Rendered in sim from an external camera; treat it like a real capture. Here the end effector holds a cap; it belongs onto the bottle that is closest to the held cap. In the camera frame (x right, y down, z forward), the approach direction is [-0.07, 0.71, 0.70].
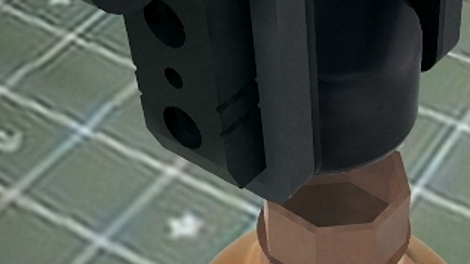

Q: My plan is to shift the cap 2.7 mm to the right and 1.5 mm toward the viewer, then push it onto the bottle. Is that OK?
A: Not yet. Tilt the cap's tail end 3° to the right and 3° toward the viewer, pivoting on its bottom. Then make that move, and guide it straight on.

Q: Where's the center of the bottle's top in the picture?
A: (335, 178)

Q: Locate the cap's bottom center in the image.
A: (320, 114)

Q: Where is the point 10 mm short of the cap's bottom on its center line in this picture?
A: (318, 62)

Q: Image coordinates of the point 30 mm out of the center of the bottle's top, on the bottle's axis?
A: (342, 31)

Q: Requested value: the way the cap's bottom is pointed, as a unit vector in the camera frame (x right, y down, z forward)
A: [-0.02, 0.74, 0.67]

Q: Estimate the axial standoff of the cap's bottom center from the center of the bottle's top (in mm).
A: 12.4

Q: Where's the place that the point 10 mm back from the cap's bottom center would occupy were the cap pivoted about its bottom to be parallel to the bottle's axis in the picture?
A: (322, 64)

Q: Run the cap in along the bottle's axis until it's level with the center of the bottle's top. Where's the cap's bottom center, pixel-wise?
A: (319, 171)

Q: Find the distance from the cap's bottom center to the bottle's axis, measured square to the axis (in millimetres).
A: 3.1
